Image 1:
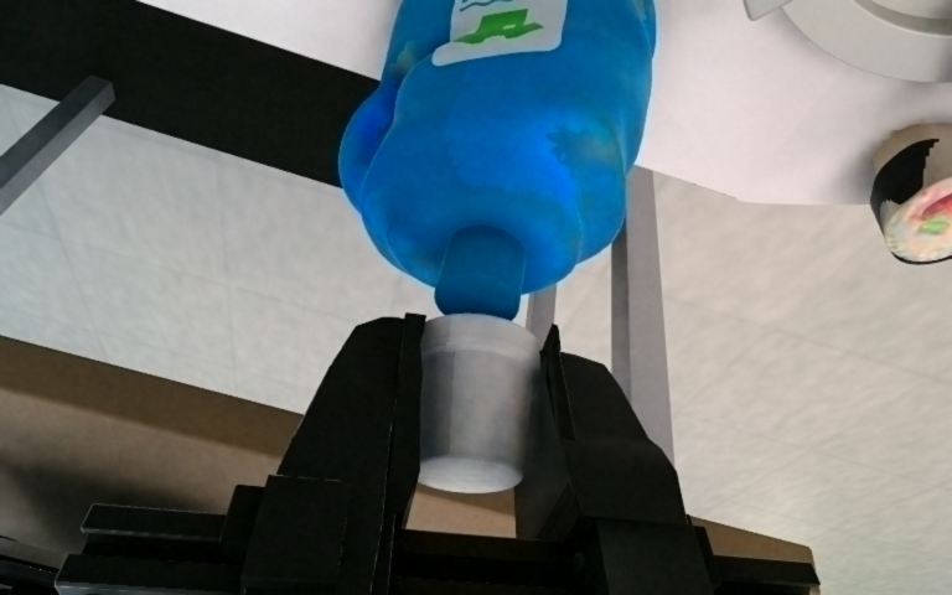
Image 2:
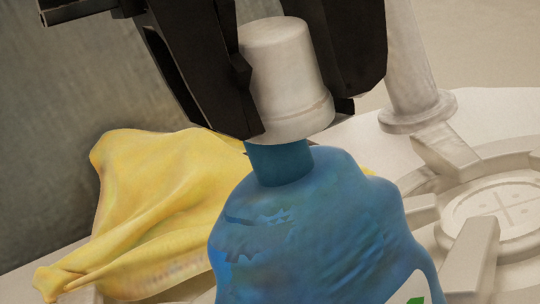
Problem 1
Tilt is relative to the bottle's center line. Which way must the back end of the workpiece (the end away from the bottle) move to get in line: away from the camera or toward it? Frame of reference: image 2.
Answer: Away from the camera

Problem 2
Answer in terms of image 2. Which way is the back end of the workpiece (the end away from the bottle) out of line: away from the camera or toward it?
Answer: Toward it

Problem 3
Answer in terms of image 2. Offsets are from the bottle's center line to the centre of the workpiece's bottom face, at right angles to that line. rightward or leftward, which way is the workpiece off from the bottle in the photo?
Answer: rightward

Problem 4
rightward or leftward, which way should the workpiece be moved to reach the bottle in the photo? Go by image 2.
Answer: leftward

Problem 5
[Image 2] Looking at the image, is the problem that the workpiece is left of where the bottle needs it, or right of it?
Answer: It's right of it.

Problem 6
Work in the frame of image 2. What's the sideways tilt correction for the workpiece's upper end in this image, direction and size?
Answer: Left, 8°

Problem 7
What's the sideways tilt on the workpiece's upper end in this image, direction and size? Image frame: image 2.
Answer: Right, 8°

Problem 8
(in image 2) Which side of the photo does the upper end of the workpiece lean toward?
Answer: The right.

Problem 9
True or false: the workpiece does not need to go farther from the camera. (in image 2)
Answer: False

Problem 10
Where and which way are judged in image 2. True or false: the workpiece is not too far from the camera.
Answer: True
